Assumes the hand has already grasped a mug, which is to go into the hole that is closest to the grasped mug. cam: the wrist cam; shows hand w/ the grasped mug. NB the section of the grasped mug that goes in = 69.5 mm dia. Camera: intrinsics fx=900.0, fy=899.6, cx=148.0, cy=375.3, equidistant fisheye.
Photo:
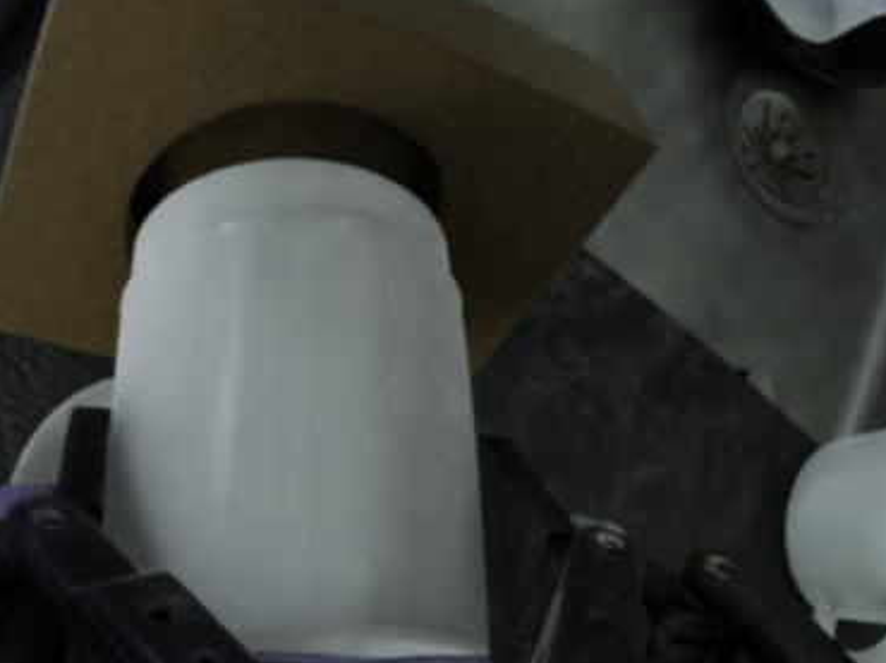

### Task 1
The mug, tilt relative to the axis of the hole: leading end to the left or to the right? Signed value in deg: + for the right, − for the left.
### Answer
4
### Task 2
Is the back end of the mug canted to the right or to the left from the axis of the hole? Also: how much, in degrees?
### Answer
4 degrees left
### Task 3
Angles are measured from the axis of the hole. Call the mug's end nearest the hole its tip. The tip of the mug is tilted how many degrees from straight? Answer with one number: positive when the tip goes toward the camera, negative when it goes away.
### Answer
+12°
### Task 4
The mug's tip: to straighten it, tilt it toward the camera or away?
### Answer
Away, by 12°.
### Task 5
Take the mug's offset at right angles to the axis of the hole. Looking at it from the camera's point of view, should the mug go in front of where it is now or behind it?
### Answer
behind
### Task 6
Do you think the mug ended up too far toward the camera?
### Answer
Yes
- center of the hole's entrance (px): [291, 241]
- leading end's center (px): [290, 258]
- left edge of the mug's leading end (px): [138, 265]
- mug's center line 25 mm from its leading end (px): [291, 361]
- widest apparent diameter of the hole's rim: 331 px
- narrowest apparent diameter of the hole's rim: 253 px
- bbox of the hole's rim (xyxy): [124, 100, 455, 353]
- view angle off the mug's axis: 54 degrees
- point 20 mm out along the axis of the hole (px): [297, 304]
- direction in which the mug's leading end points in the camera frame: [0.07, -0.88, 0.47]
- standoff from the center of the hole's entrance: 10.2 mm
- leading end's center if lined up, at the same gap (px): [294, 272]
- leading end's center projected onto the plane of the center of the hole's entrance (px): [287, 228]
